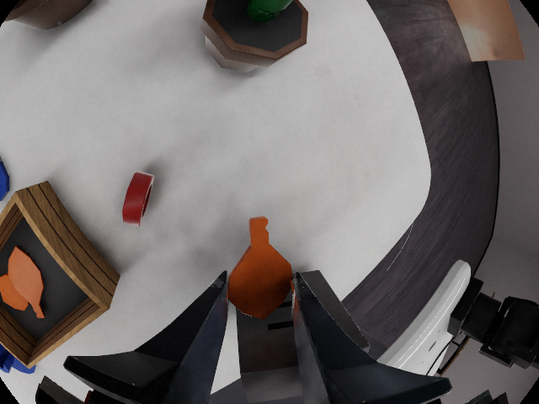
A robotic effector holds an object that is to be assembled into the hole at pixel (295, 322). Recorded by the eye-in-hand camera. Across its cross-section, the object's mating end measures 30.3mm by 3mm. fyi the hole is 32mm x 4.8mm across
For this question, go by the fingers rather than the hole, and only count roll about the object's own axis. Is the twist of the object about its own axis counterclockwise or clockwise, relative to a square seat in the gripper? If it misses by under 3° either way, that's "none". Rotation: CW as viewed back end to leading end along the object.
counterclockwise

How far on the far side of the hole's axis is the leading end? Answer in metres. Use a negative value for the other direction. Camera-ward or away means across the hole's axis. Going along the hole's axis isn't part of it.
-0.002

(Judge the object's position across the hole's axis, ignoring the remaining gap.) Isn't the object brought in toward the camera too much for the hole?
Yes

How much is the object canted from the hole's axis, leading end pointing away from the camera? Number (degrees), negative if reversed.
+1

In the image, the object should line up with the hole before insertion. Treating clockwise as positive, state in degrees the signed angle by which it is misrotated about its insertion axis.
-12°

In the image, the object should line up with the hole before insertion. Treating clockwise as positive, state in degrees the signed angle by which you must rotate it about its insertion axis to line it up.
+12°
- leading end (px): [263, 318]
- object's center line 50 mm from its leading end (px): [258, 234]
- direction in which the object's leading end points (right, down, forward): [0.03, 0.96, 0.27]
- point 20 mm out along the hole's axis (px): [296, 296]
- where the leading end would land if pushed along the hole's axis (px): [263, 326]
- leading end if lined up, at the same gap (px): [296, 314]
